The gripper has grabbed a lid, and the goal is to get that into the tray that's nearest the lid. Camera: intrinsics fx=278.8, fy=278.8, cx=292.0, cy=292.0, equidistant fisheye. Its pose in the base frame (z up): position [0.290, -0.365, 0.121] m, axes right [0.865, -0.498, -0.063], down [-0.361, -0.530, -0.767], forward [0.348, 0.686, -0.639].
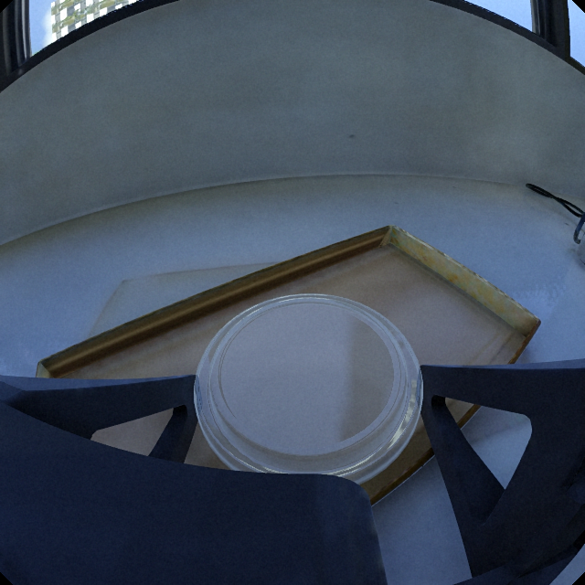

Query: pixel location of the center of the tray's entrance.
(285, 361)

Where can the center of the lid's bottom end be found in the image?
(308, 379)

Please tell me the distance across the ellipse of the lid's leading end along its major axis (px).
227

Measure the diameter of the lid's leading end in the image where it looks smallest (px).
193

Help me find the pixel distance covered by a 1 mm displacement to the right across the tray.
2.3

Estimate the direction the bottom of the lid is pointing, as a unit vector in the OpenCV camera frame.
[0.05, 0.76, 0.65]

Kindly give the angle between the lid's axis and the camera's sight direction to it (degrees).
32

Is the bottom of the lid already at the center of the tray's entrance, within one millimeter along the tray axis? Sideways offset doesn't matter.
No

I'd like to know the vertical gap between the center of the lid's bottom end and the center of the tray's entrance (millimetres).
8

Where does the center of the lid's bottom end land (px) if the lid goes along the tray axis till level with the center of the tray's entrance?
(308, 389)

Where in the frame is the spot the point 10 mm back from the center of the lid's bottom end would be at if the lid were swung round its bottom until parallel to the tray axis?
(307, 364)

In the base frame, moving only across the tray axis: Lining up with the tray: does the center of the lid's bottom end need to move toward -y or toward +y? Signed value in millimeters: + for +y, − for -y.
+17

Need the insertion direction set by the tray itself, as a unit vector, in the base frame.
[0.00, 0.00, -1.00]

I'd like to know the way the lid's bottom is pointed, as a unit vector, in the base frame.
[0.00, 0.01, -1.00]

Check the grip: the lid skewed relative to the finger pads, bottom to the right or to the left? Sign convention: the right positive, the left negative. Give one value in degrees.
+1

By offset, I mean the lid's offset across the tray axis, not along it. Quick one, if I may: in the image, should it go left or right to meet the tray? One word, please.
left

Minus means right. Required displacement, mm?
8 mm

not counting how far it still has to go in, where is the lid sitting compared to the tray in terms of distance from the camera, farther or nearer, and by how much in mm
nearer, 15 mm

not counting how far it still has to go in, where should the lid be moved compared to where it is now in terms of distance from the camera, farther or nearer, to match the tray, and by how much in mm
farther, 15 mm

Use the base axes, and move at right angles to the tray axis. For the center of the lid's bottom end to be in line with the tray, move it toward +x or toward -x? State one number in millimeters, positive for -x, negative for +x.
+1

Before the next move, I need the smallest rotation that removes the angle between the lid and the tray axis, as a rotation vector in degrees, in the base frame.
[-1, 0, 0]

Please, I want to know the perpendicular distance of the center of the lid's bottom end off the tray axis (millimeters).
17
